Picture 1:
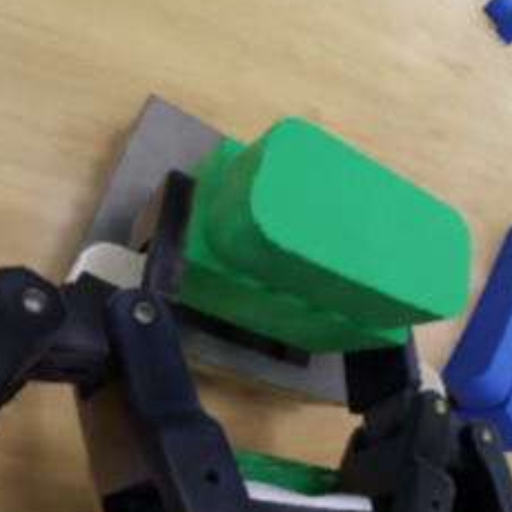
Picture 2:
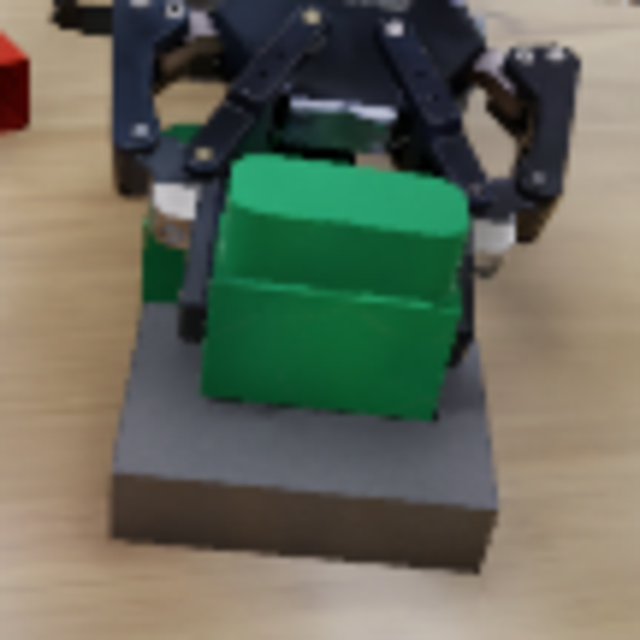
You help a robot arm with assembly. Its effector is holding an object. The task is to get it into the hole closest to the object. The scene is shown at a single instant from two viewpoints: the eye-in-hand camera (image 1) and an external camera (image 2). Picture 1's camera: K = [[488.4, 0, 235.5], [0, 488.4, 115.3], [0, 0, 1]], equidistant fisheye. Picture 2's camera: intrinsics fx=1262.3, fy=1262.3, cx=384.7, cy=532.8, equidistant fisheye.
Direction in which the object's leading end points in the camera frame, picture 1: [-0.46, 0.44, 0.78]
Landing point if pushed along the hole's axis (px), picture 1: (242, 277)
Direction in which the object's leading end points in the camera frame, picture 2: [-0.17, 0.68, 0.71]
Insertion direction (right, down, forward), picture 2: [-0.16, 0.68, 0.71]
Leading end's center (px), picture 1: (247, 275)
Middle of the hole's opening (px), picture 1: (234, 287)
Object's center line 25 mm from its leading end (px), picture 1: (293, 259)
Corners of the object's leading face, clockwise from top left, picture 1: (170, 185), (338, 266), (319, 354), (132, 282)
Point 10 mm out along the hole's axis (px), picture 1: (250, 282)
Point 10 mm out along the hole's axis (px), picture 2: (325, 344)
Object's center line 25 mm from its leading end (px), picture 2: (330, 299)
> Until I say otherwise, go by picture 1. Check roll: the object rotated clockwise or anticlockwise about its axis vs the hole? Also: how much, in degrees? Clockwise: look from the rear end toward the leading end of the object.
0°
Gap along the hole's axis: 3.2 mm
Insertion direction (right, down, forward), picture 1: [-0.47, 0.43, 0.77]
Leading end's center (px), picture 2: (316, 371)
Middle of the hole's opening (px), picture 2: (321, 372)
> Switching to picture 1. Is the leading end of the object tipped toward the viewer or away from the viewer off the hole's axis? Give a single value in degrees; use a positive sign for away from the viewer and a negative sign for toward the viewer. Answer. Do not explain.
1
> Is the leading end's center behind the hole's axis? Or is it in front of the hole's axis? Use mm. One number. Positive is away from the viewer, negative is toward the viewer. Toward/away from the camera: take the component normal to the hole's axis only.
3.6
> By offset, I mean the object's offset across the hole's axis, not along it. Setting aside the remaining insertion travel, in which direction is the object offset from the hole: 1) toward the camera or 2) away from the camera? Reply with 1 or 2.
2
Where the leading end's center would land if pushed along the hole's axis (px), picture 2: (315, 380)
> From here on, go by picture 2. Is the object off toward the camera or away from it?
toward
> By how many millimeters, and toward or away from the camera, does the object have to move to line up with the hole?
4.1 mm away from the camera.
